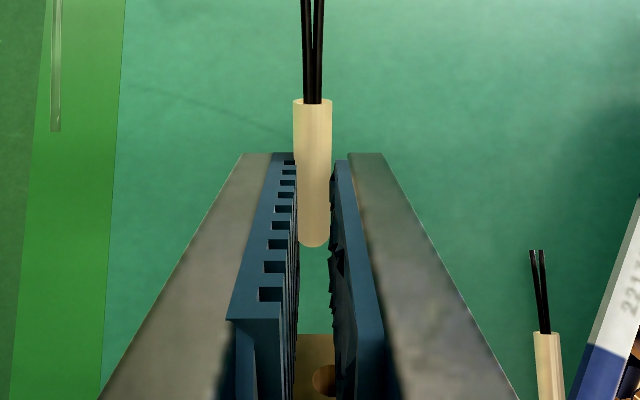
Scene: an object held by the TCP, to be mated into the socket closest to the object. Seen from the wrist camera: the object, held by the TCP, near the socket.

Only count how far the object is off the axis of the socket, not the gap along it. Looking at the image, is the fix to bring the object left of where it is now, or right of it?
The fix is to bring it right.
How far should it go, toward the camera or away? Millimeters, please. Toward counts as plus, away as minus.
+9 mm
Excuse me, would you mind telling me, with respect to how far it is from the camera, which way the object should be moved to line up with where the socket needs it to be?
Nearer the camera
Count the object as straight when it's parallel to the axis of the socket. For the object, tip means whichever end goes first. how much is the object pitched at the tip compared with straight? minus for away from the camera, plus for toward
-3°
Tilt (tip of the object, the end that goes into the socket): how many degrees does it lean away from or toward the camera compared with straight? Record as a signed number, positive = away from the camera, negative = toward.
3°
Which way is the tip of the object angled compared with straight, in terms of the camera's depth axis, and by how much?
Away from the camera, 3°
